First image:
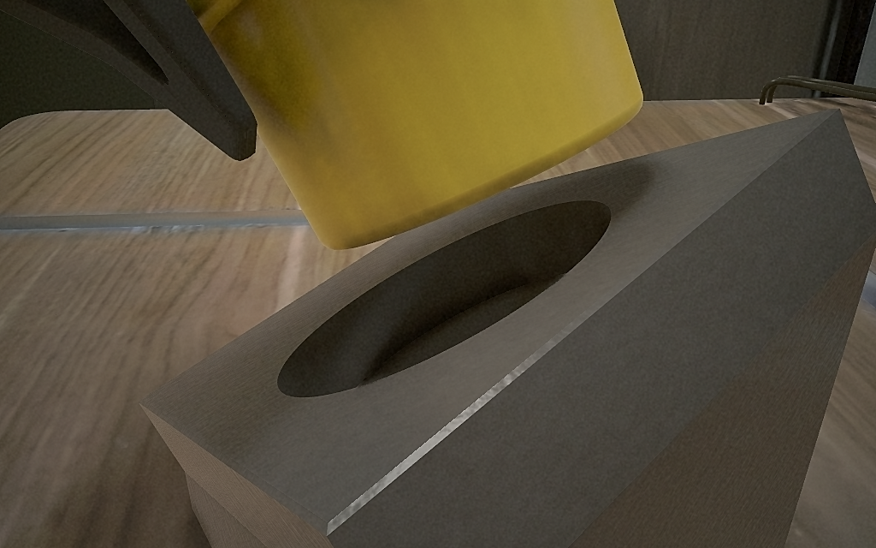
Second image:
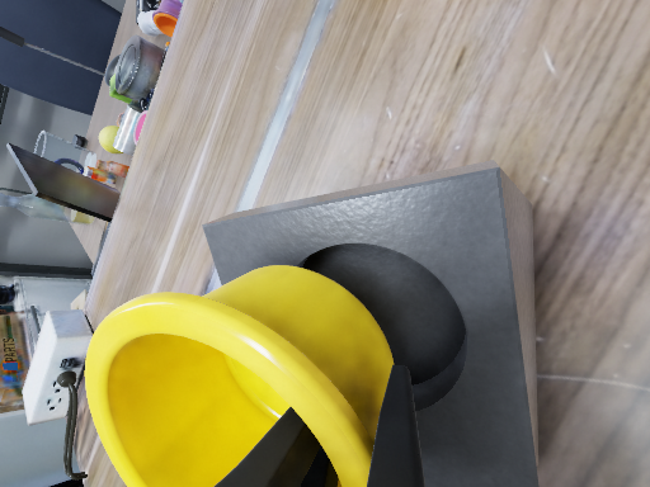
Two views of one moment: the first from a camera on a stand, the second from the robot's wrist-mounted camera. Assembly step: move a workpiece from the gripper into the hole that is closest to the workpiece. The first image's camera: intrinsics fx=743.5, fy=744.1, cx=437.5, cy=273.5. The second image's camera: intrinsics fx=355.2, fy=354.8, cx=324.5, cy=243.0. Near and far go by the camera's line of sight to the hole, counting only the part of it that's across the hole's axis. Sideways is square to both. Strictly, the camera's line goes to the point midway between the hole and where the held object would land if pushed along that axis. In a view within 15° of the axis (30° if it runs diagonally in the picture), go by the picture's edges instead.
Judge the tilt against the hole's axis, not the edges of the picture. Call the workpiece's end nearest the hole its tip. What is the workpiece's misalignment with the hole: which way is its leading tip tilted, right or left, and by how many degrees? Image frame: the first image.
Left, 3 degrees
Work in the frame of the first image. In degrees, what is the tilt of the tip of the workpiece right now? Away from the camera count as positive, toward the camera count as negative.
-2°
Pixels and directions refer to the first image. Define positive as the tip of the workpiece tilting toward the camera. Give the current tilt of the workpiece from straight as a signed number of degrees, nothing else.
2
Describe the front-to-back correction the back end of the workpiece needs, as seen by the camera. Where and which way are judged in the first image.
Leaning toward the camera
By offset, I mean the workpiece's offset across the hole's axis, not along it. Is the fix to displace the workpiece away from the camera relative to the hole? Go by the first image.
No
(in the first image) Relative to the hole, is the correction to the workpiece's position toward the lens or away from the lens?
Toward the lens
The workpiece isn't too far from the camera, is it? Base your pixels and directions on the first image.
Yes, it is.
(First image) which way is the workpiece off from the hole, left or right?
right
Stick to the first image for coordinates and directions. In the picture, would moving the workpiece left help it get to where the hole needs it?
Yes
